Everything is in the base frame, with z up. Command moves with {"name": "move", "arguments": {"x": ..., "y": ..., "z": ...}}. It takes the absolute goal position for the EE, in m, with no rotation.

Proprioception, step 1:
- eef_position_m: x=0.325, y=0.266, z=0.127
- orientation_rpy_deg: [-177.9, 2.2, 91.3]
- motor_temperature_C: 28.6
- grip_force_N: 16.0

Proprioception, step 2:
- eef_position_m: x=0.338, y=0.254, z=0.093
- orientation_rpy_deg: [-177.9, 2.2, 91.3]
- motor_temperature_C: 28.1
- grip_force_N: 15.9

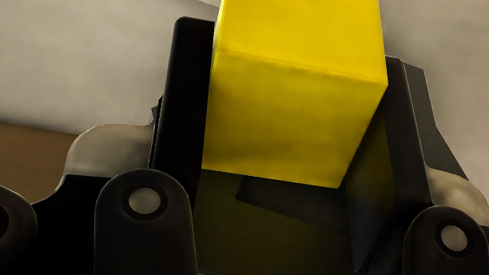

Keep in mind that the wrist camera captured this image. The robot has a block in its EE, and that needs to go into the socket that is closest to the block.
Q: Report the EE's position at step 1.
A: x=0.325, y=0.266, z=0.127
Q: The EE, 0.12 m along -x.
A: {"name": "move", "arguments": {"x": 0.218, "y": 0.254, "z": 0.093}}
